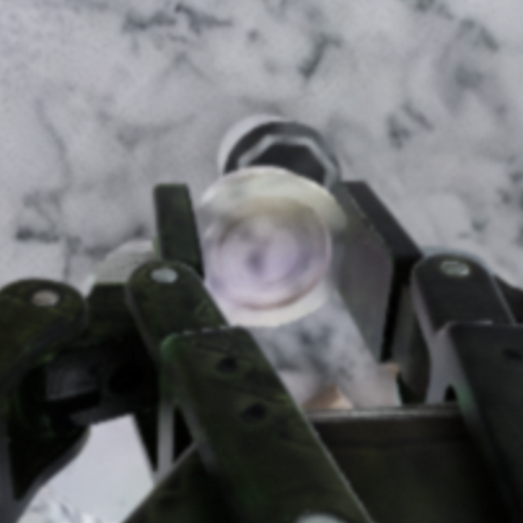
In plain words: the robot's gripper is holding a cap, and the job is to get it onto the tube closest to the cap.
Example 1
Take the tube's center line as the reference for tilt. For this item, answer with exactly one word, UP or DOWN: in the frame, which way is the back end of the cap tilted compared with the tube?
DOWN
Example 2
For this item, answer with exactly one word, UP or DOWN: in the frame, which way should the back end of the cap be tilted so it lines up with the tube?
UP
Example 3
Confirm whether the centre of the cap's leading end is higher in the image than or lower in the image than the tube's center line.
Lower
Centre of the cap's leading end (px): [257, 225]
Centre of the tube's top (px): [286, 186]
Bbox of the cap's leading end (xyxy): [191, 165, 322, 282]
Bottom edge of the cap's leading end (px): [252, 282]
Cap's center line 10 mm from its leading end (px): [263, 248]
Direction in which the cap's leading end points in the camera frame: [-0.02, -0.45, 0.89]
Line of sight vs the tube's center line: 8°
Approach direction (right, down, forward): [0.07, -0.14, 0.99]
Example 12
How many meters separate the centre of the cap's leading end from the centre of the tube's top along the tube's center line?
Hard to tell from nearly end-on: probably 0.0000 to 0.0140 m. A side view would settle it.
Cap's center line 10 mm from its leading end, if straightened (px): [260, 233]
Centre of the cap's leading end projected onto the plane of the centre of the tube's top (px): [254, 219]
